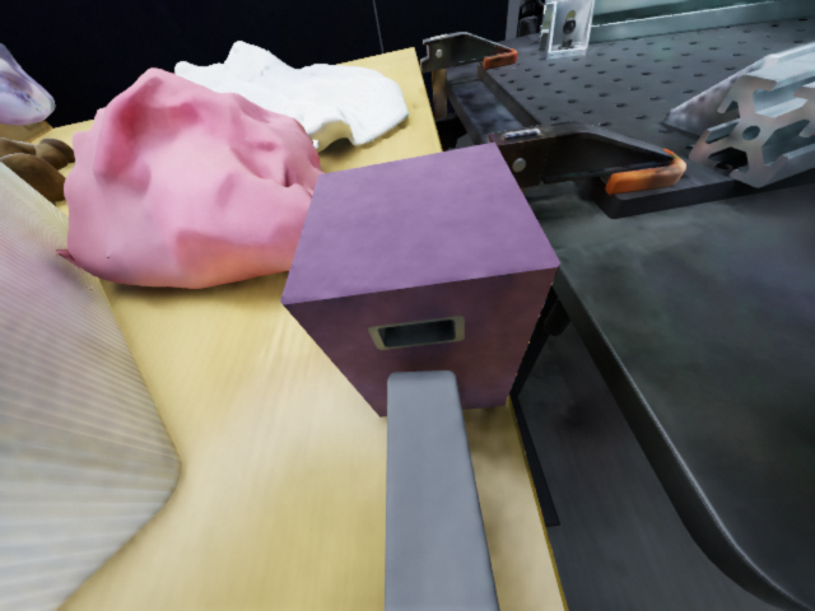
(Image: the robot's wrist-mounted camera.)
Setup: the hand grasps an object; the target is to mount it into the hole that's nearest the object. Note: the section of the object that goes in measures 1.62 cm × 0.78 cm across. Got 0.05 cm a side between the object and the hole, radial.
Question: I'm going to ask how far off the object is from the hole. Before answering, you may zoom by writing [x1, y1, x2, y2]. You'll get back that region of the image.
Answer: [220, 171, 660, 611]
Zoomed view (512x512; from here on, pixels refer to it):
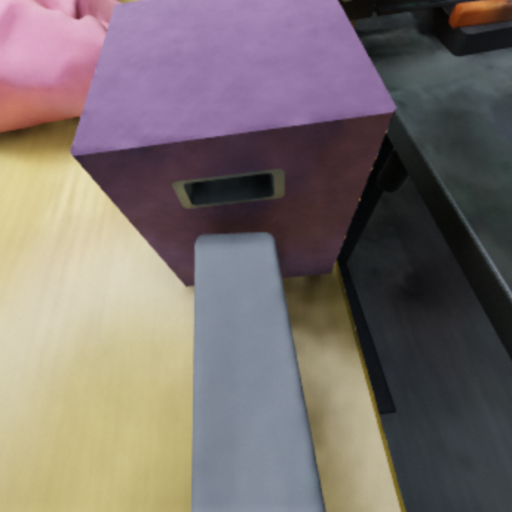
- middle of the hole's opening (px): (230, 190)
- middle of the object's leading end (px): (233, 240)
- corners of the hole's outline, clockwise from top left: (182, 183), (273, 172), (274, 196), (192, 205)
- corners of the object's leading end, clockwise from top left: (194, 233), (269, 225), (270, 246), (201, 253)
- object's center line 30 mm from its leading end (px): (248, 419)
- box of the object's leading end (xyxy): [194, 225, 270, 253]
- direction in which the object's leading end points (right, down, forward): [-0.03, -0.68, 0.73]
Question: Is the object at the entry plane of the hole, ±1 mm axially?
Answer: no
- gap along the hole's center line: 6 mm
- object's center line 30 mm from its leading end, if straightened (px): (247, 421)
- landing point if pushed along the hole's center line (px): (232, 216)
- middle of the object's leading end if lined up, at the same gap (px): (232, 216)
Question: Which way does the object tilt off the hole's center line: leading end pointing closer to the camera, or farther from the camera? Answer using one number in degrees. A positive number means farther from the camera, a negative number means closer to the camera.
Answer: 10
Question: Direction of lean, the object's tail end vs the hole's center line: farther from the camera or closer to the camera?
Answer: closer
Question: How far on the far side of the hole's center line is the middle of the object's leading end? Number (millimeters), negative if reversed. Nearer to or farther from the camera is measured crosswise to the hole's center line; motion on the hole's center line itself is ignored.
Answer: 11
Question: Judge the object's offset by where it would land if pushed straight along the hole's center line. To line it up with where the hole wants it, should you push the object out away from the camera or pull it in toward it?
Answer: Pull in
